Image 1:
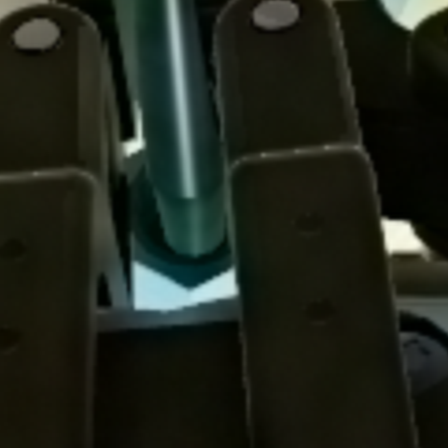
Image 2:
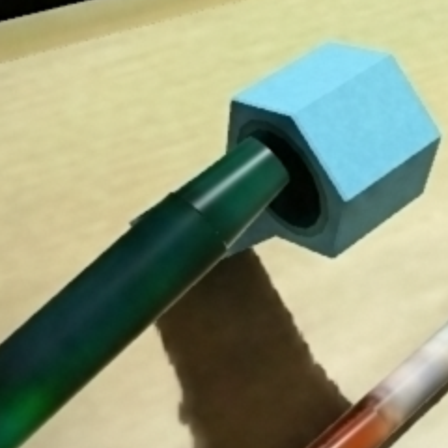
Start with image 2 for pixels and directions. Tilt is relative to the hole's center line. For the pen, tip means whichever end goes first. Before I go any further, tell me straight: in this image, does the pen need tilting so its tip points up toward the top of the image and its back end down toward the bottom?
No

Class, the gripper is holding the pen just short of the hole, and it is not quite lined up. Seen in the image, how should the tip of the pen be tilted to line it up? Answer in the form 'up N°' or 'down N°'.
down 9°

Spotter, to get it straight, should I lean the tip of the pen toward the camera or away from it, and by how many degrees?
Away from the camera, 14°

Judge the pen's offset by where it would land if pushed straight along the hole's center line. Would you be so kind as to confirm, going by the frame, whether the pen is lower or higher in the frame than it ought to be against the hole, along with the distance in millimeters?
Higher, 3.5 mm

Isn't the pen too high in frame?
Yes

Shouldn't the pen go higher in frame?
No

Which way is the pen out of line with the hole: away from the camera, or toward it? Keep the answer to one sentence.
It is out of line toward the camera.

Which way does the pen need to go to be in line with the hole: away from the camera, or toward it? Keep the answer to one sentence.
It needs to go away from the camera.

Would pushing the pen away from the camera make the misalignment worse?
No
